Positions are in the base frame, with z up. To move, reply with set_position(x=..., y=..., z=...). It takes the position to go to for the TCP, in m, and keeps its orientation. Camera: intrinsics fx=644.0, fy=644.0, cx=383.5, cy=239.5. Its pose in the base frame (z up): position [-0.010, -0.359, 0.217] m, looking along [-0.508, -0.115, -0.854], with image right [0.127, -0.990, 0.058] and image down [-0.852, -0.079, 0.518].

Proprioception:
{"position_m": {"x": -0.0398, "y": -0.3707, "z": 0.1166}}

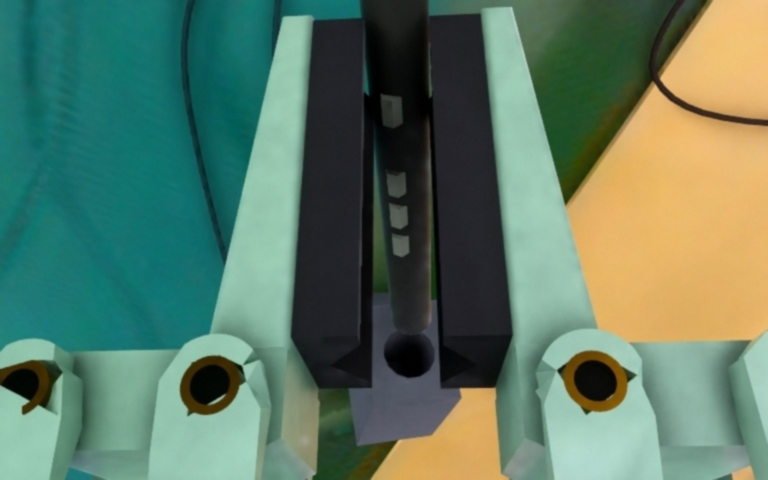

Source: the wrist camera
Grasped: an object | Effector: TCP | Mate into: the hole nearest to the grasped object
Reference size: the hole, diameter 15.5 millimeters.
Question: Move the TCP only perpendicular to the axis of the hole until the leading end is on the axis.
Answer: set_position(x=-0.0398, y=-0.3742, z=0.1166)

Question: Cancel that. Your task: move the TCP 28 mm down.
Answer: set_position(x=-0.0398, y=-0.3707, z=0.0886)
